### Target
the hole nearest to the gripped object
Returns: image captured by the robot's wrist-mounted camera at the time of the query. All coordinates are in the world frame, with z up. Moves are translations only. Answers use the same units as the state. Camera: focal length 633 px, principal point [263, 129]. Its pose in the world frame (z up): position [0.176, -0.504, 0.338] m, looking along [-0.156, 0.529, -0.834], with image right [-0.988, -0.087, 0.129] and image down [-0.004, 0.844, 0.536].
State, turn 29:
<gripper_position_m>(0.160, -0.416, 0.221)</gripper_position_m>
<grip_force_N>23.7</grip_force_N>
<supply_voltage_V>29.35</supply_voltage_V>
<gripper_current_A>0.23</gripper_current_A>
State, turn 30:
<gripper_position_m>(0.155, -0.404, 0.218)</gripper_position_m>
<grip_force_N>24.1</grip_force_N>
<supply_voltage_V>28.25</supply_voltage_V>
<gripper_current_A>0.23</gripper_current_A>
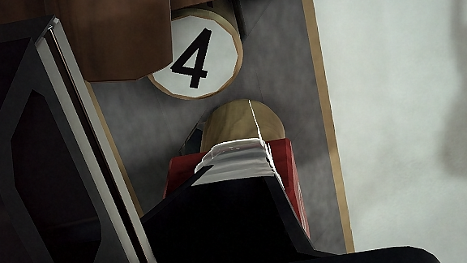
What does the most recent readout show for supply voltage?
28.25 V
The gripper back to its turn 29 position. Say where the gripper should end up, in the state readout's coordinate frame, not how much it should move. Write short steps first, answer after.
Now at (0.155, -0.404, 0.218)
Move by (0.005, -0.012, 0.003)
x: 0.155 + 0.005 = 0.160
y: -0.404 - 0.012 = -0.416
z: 0.218 + 0.003 = 0.221
So: (0.160, -0.416, 0.221)
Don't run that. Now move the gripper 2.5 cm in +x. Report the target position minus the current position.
(0.025, 0.000, 0.000)
